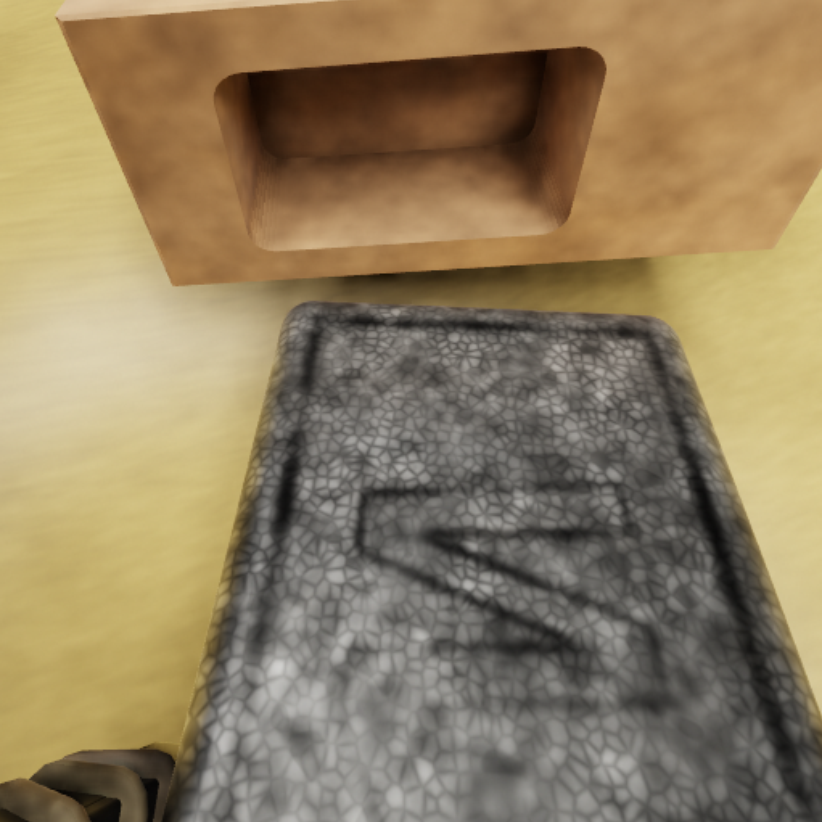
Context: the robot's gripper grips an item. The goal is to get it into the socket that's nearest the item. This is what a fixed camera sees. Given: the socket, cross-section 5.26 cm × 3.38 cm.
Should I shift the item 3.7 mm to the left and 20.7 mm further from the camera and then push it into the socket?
No. That move goes the wrong way. Swing the item's tail end 5.5° to the right and 4.5° further from the camera, pivoting on its leading end. Roll it 2.2° anticlockwise, as seen from its tail end. Shift the item 3.7 mm to the left and 20.7 mm nearer to the camera. Then guide it straight in.

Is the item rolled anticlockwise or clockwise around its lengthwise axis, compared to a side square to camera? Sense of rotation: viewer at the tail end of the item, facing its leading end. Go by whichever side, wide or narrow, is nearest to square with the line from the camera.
clockwise
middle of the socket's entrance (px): (407, 163)
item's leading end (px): (464, 368)
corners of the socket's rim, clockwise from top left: (204, 74), (612, 44), (566, 233), (253, 253)
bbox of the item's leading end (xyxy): [291, 290, 667, 433]
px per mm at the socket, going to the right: 6.8
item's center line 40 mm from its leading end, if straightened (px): (521, 710)
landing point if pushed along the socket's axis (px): (445, 253)
